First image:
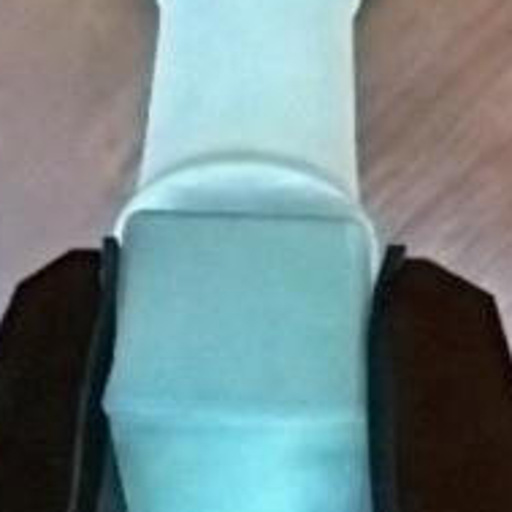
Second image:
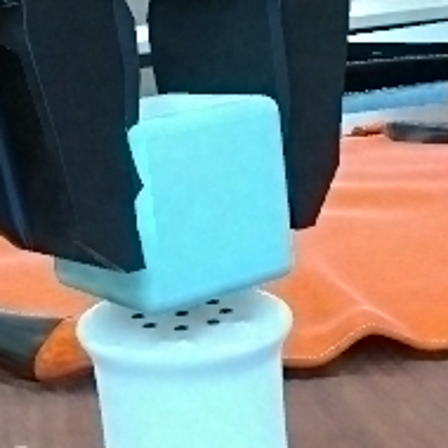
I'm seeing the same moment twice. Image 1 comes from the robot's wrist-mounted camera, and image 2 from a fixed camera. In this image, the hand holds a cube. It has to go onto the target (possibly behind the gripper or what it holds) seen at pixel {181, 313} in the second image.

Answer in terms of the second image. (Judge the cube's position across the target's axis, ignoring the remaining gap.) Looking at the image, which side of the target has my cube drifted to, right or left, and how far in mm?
Left, 0.9 mm
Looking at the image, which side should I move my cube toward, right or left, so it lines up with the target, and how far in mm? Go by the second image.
Right, 0.9 mm
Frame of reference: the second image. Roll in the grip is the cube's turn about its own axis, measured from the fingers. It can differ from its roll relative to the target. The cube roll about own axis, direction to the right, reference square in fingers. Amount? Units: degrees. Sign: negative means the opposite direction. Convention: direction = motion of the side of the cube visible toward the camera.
-3
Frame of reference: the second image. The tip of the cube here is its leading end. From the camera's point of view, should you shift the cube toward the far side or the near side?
The near side
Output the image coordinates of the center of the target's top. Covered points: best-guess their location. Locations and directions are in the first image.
[244, 260]
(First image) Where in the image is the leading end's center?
[245, 279]
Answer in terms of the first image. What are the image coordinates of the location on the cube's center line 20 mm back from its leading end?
[237, 446]
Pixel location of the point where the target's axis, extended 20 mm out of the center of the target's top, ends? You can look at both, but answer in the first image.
[236, 421]
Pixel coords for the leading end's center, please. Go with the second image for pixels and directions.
[172, 282]
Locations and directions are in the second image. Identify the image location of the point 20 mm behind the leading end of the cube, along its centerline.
[156, 141]
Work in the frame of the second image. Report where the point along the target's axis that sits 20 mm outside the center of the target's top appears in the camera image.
[167, 171]
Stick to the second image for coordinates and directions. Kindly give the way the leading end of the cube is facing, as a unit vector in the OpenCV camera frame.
[0.12, 0.99, 0.10]
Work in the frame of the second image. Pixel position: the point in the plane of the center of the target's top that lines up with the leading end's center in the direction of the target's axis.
[174, 310]
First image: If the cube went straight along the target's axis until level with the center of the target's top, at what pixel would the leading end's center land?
[246, 249]
